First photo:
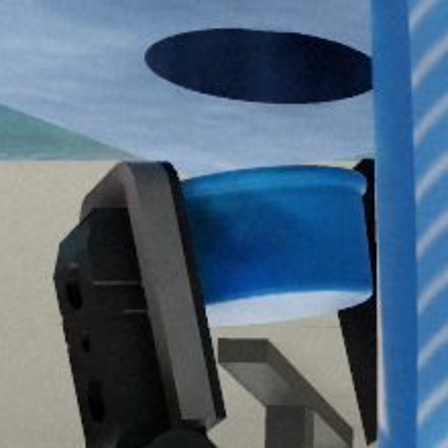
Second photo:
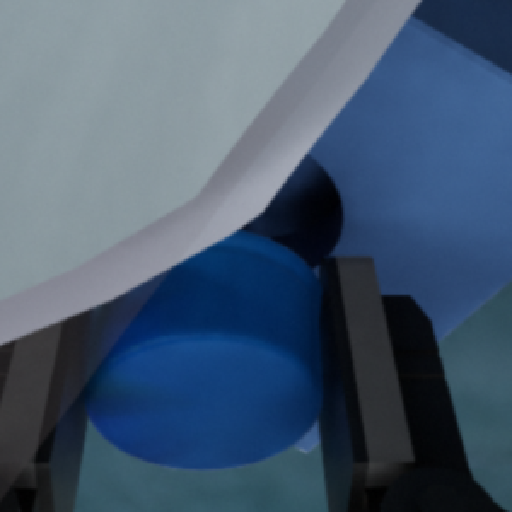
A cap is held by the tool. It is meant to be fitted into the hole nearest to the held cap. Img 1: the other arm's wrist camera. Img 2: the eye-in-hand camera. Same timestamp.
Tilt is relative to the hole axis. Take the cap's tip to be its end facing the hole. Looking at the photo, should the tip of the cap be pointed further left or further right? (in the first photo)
It should be pointed further right.

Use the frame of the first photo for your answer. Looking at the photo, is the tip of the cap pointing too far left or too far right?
It's pointing too far left.

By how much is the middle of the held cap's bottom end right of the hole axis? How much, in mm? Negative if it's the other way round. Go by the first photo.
-1

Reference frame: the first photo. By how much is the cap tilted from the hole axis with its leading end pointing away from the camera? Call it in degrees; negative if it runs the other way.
-4

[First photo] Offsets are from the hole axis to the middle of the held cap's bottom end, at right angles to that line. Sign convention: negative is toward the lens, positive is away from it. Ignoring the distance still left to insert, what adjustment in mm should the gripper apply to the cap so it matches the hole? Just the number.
-2

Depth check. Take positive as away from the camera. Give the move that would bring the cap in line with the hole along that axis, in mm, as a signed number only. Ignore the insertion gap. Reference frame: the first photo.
-2
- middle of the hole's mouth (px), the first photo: (264, 67)
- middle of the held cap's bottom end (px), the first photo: (252, 185)
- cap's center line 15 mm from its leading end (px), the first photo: (267, 291)
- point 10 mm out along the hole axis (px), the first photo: (263, 137)
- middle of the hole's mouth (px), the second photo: (230, 207)
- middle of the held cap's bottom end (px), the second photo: (207, 302)
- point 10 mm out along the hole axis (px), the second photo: (217, 256)
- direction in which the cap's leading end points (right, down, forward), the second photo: [-0.04, -0.64, 0.77]
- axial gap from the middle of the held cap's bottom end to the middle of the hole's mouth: 16 mm
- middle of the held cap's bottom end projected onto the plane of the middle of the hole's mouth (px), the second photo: (228, 220)
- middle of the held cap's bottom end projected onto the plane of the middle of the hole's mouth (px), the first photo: (255, 72)
